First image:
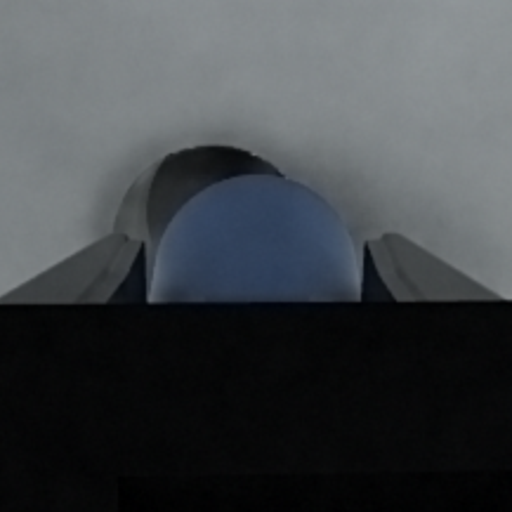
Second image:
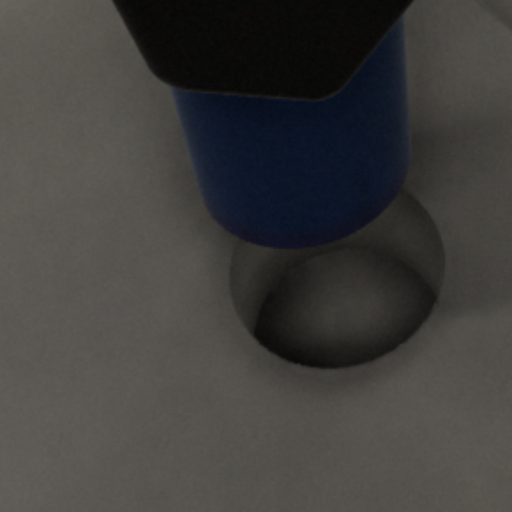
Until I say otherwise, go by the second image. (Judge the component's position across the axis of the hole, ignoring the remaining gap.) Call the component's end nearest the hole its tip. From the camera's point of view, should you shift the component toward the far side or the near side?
The near side

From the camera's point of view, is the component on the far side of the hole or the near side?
The far side

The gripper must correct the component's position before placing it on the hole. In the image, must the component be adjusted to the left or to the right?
To the right

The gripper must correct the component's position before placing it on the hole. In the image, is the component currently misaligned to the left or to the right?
To the left

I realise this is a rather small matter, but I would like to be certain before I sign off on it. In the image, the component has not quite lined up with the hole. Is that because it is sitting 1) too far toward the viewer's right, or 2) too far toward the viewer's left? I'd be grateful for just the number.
2

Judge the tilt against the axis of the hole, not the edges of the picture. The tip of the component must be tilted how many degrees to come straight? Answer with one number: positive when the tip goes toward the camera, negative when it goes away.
-9°

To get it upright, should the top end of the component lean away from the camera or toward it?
toward
